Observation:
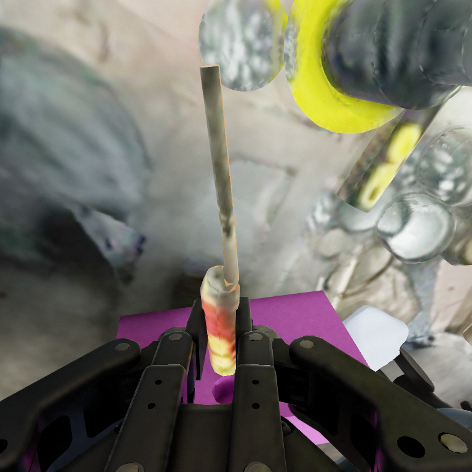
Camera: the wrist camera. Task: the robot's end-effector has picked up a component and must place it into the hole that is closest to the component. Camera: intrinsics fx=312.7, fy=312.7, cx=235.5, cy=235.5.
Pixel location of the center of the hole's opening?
[227, 390]
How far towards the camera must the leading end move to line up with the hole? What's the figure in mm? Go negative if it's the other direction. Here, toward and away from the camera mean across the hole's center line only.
2.1
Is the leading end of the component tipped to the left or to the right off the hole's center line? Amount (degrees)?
Right, 1°
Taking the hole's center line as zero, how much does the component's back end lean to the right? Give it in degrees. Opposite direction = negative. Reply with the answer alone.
-1
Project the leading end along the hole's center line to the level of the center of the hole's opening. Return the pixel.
[227, 386]
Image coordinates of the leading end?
[226, 361]
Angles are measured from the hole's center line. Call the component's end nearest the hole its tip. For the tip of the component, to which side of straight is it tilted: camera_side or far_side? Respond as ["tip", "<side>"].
["tip", "far_side"]
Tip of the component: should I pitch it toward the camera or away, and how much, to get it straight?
Toward, 8°
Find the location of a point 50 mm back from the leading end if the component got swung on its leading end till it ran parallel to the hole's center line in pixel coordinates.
[221, 296]
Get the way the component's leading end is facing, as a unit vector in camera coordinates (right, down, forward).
[0.04, 0.78, 0.62]
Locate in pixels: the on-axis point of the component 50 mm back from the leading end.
[220, 307]
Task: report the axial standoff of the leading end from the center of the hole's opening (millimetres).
23.8 mm
